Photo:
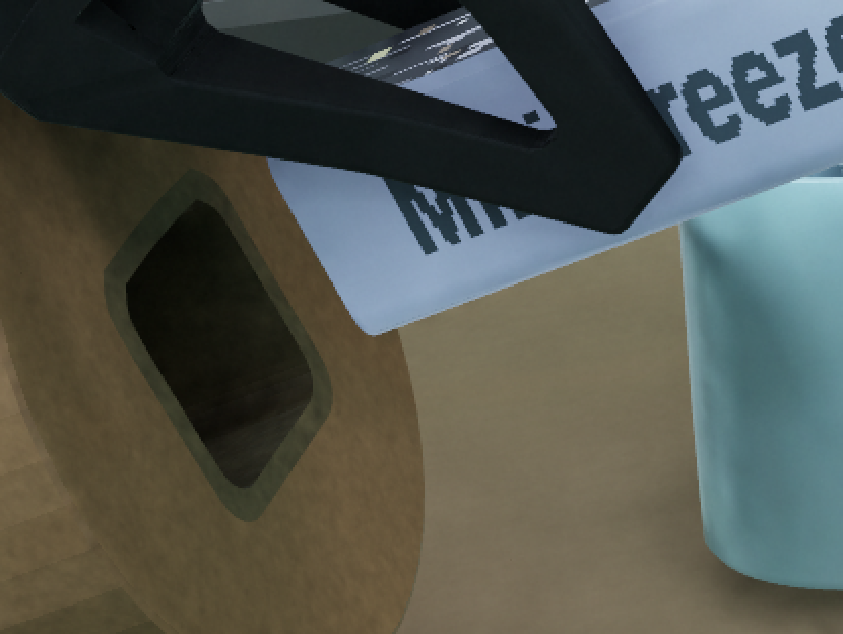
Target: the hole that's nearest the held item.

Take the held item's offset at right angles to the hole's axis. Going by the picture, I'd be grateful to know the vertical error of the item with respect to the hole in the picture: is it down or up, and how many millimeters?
Up, 12 mm
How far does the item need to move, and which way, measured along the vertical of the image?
12 mm toward the bottom
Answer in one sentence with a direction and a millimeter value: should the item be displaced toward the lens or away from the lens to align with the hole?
It should be displaced 3 mm away from the lens.
